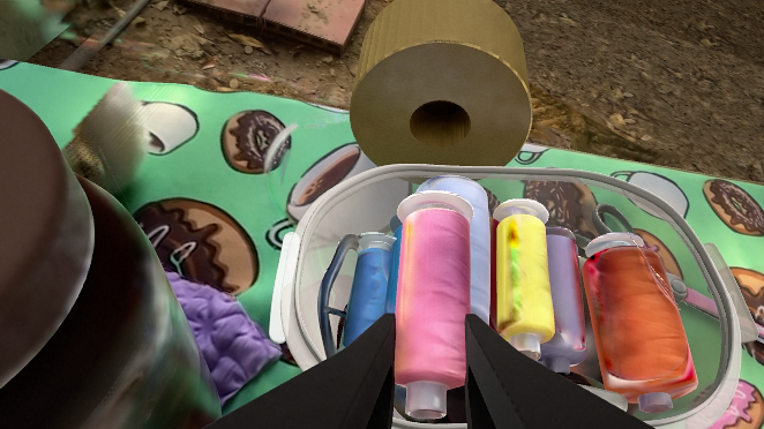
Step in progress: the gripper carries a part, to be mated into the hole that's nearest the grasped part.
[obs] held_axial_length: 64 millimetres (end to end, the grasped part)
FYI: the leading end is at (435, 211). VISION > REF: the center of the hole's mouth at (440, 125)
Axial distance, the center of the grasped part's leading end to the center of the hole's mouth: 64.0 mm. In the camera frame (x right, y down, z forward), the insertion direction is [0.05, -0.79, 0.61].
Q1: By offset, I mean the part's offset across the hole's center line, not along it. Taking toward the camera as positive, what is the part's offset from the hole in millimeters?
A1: 16.9 mm
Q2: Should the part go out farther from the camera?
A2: Yes
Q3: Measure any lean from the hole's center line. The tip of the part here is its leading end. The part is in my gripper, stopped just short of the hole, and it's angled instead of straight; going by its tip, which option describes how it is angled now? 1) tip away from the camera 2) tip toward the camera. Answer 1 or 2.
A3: 2
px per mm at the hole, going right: 2.3
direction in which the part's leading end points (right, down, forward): [0.05, -0.85, 0.53]
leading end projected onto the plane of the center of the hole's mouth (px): (439, 91)
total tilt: 5°
